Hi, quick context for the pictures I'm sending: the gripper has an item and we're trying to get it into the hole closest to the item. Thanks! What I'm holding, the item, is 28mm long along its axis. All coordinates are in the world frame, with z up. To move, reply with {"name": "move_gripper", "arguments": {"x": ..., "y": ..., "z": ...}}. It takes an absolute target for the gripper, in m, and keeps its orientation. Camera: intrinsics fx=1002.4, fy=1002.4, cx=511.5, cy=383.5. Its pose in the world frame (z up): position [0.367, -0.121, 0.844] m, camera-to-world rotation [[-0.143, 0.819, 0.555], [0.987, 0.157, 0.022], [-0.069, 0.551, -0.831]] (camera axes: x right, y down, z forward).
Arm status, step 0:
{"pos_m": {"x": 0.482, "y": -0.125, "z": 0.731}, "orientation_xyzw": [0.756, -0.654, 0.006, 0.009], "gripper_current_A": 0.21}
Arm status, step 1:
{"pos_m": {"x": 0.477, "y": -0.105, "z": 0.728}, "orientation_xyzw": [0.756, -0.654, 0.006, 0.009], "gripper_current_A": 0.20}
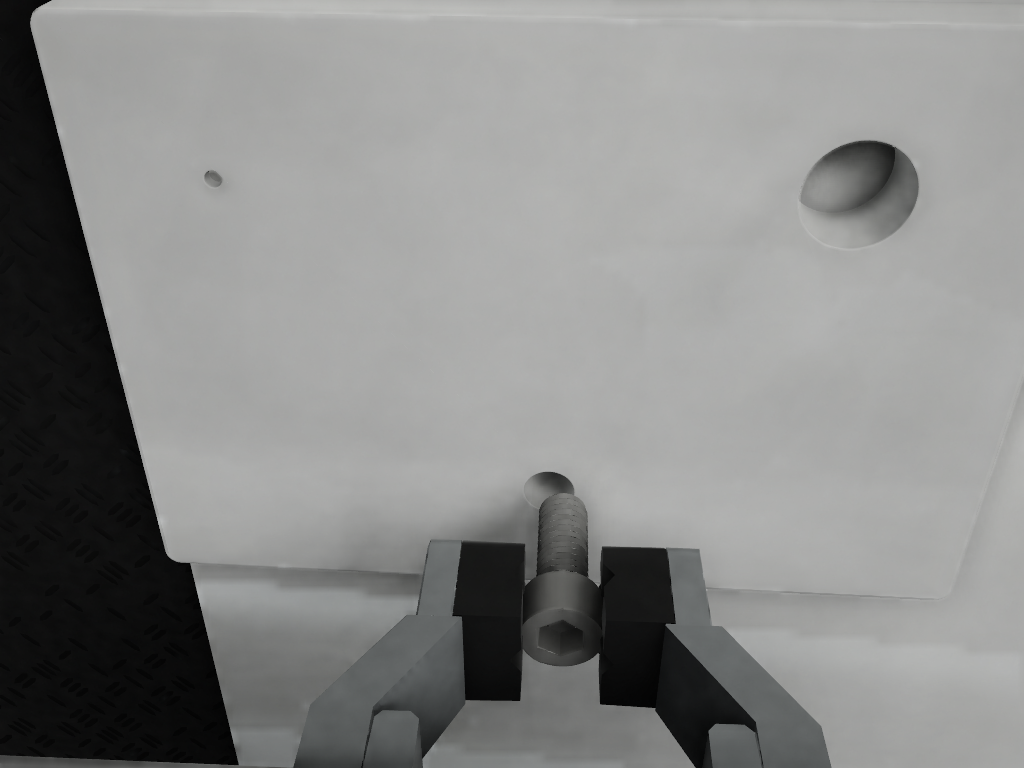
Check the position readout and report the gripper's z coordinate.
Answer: 0.728 m

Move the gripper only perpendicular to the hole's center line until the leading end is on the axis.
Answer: {"name": "move_gripper", "arguments": {"x": 0.480, "y": -0.107, "z": 0.728}}

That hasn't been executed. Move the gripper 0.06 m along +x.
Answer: {"name": "move_gripper", "arguments": {"x": 0.537, "y": -0.105, "z": 0.728}}

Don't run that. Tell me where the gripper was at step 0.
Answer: {"x": 0.482, "y": -0.125, "z": 0.731}
